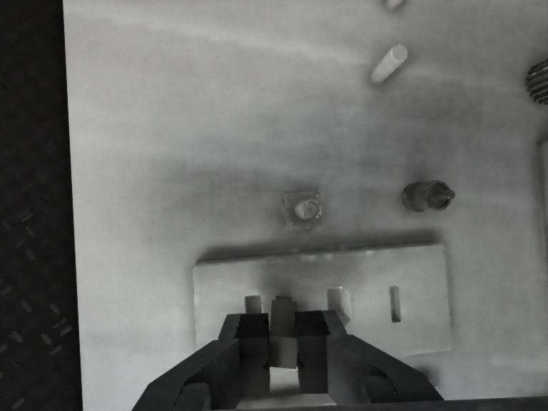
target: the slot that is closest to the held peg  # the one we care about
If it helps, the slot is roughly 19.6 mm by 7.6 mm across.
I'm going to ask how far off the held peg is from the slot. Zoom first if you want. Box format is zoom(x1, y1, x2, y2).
zoom(200, 240, 320, 360)
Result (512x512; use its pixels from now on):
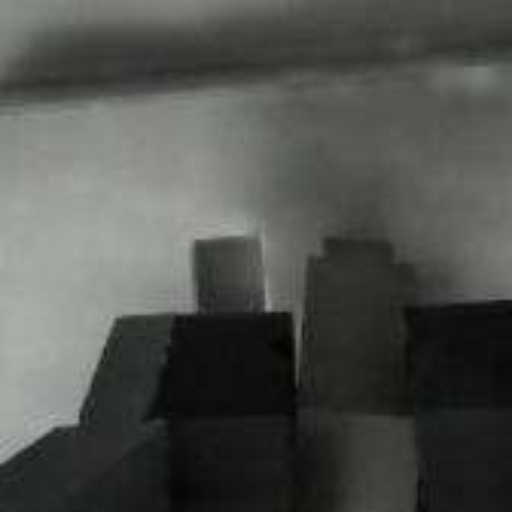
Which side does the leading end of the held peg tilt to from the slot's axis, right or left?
Right
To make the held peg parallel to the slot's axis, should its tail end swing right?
Yes
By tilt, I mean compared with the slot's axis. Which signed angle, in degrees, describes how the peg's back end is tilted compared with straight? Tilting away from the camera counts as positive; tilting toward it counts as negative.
-2°
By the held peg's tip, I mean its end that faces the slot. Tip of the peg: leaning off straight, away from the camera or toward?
Away
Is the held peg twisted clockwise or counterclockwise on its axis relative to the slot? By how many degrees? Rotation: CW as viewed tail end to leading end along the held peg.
Clockwise, 8 degrees
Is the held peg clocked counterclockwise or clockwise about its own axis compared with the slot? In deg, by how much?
Clockwise, 8 degrees
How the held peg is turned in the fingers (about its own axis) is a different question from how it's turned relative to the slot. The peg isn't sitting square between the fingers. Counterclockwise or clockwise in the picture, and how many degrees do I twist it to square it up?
Counterclockwise, 7°
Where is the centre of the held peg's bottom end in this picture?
(351,331)
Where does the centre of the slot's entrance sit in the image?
(233,334)
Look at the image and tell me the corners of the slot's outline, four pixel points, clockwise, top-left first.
(190,240), (265,233), (276,427), (201,435)
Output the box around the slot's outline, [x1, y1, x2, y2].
[190, 233, 276, 435]
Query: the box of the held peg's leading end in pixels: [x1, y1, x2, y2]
[310, 236, 391, 427]
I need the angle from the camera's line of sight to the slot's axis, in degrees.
24 degrees
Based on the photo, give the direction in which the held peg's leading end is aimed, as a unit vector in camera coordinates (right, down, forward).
[0.02, 0.04, 1.00]
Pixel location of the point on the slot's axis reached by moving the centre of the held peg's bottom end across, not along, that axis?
(234,342)
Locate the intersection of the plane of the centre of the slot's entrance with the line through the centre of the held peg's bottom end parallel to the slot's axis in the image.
(348,323)
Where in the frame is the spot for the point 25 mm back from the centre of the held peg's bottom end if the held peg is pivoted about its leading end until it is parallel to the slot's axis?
(397,477)
